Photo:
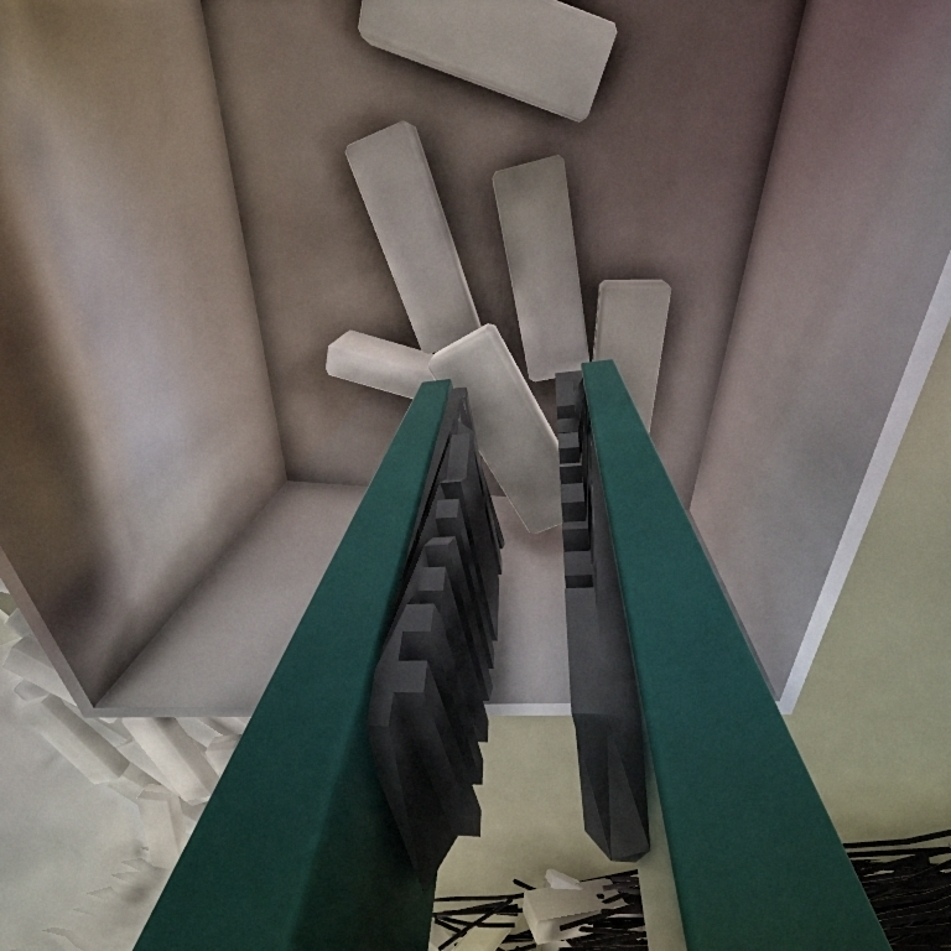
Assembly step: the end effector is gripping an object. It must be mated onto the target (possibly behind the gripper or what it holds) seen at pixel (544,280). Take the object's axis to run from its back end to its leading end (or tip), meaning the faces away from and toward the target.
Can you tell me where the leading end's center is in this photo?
(514, 428)

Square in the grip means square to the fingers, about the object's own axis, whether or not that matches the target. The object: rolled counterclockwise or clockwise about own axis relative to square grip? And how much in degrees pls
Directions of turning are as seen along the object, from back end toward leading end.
counterclockwise, 21 deg

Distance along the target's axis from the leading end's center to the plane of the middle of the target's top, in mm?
Unclear when looking along the axis: probably 8 to 19 mm. A look from the side would help.

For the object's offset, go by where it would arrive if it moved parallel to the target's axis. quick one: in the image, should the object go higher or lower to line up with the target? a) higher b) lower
a

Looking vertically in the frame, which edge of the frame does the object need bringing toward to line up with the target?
The top edge

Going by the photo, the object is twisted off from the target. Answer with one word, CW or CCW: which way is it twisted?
CCW

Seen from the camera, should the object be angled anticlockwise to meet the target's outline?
No

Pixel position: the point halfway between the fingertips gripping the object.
(525, 453)

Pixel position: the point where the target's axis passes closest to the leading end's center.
(546, 294)

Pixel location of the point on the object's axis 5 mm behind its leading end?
(512, 442)

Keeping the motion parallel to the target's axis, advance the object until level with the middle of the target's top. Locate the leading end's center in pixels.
(516, 401)

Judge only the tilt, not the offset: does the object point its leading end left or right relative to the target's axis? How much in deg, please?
right, 1 deg
